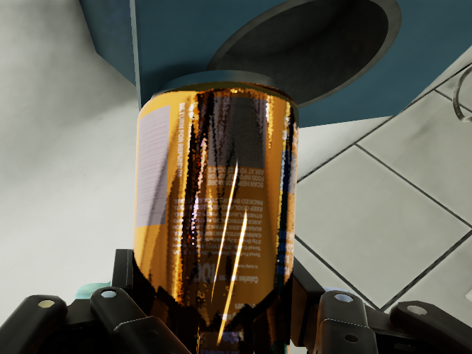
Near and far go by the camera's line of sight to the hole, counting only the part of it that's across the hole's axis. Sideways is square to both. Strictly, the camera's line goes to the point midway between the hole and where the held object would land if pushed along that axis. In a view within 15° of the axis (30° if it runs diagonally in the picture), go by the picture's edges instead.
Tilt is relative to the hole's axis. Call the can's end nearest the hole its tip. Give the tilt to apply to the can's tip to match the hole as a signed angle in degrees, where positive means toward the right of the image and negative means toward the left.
-11.6°
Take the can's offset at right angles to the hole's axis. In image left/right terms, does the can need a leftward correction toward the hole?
No
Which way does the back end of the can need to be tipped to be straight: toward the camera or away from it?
The back end needs to be tipped toward the camera.
